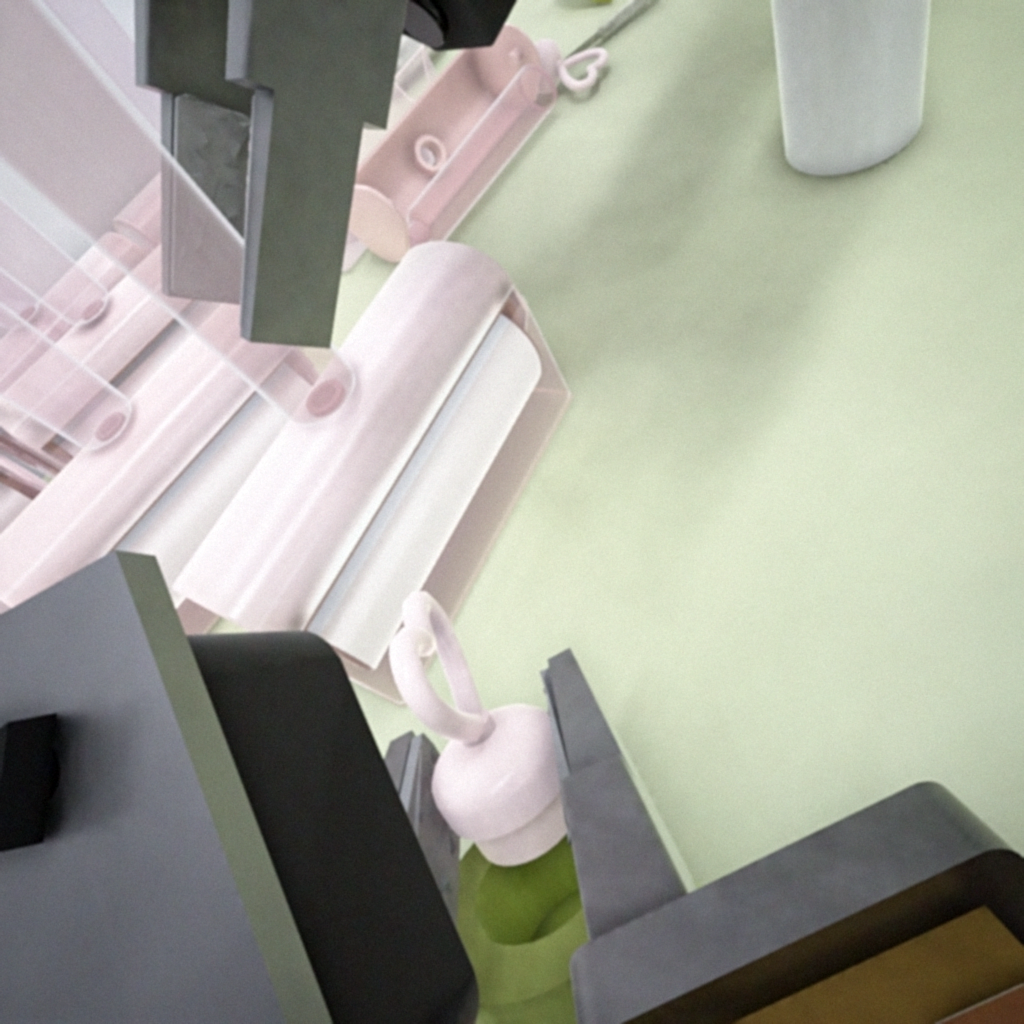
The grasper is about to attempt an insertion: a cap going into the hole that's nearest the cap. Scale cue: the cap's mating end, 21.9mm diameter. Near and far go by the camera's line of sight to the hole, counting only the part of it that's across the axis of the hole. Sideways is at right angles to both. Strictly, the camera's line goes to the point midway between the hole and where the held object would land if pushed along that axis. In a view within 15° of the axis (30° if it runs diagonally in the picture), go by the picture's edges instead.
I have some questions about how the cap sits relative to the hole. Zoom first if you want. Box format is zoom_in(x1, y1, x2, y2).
zoom_in(250, 450, 820, 1020)
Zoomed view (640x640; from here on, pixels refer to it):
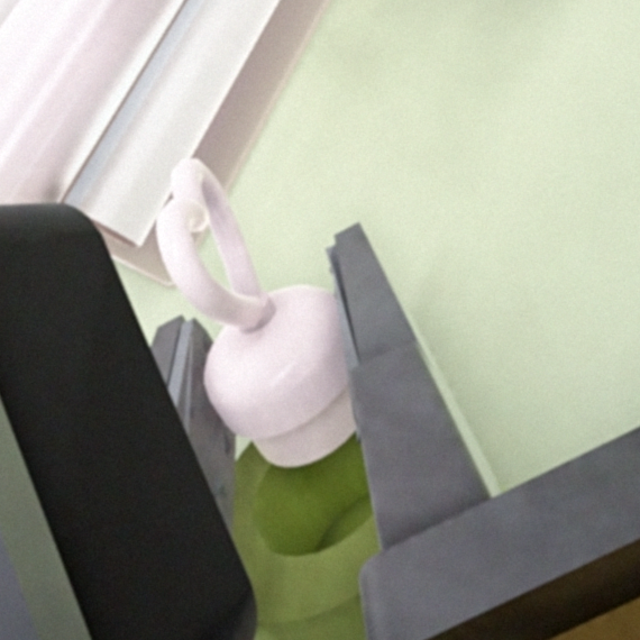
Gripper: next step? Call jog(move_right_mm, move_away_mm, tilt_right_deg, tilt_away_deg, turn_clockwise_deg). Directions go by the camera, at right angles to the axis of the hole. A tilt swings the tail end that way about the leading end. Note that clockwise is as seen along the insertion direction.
jog(-3.6, -4.8, 0, 3, 0)
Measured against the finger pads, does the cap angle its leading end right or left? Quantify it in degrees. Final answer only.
0°
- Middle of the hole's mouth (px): (325, 475)
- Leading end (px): (314, 409)
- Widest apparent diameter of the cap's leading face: 135 px
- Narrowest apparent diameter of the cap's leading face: 81 px
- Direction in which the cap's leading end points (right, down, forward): [0.48, 0.85, 0.22]
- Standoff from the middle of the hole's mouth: 5.8 mm
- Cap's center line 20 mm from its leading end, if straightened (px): (243, 298)
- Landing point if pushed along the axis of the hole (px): (334, 440)
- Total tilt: 3°
